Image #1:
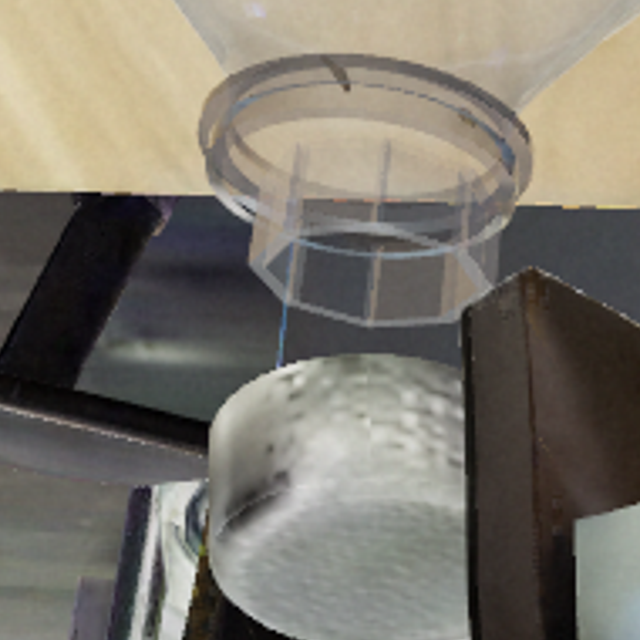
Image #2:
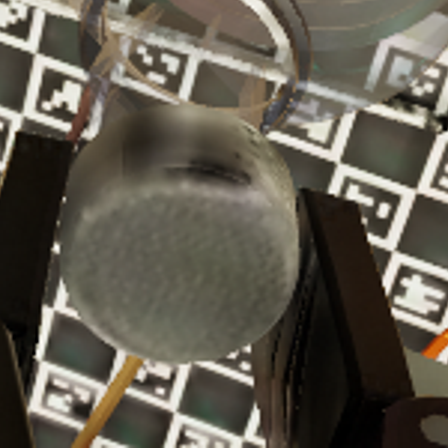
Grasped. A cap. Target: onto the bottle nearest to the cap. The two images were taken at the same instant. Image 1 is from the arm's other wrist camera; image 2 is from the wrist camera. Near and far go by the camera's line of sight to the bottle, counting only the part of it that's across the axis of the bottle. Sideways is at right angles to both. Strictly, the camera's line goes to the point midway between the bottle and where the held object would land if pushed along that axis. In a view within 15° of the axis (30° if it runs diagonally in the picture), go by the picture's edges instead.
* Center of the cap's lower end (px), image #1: [376, 452]
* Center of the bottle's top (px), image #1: [372, 277]
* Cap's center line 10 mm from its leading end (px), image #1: [373, 561]
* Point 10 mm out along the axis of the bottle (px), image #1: [360, 384]
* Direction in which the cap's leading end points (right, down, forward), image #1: [-0.01, -0.77, 0.64]
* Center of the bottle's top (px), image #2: [169, 112]
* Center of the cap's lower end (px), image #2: [179, 205]
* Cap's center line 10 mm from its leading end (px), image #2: [179, 260]
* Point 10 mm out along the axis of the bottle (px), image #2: [146, 159]
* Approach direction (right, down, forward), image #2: [0.27, -0.47, 0.84]
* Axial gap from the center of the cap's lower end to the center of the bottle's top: 17.9 mm
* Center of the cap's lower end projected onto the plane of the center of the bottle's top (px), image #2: [219, 118]
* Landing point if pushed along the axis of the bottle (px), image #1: [399, 251]
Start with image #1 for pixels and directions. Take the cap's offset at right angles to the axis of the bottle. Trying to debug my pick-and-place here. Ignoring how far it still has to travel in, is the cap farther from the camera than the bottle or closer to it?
Closer
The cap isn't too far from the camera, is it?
No, it isn't.
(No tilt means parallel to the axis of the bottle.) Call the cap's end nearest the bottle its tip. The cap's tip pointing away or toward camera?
away
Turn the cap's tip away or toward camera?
toward
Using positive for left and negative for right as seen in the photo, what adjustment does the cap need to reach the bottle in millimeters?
+2.0 mm
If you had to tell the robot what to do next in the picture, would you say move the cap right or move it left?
I'd say move it left.
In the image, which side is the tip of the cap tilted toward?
Left
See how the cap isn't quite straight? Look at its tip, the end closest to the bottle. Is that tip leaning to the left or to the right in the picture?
Left
